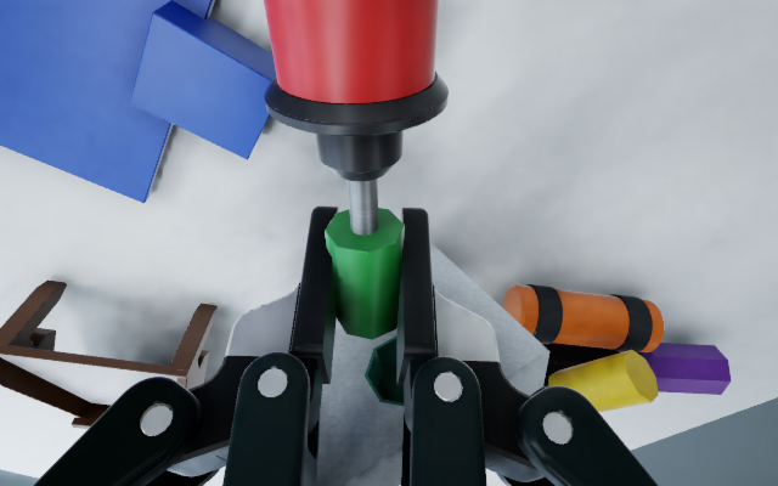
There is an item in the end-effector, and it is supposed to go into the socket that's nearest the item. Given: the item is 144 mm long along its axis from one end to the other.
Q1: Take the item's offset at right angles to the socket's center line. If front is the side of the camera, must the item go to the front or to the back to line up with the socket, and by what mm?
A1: To the front, 7.0 mm.
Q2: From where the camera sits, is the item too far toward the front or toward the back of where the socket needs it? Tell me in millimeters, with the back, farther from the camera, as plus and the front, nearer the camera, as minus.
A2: +7.0 mm
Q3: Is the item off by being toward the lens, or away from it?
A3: Away from the lens, 7.0 mm.
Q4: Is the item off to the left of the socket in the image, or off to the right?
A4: It's off to the left.
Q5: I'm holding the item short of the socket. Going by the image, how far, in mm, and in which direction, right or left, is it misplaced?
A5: 6.4 mm, left
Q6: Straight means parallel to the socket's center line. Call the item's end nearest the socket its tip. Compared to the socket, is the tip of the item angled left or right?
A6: Left.
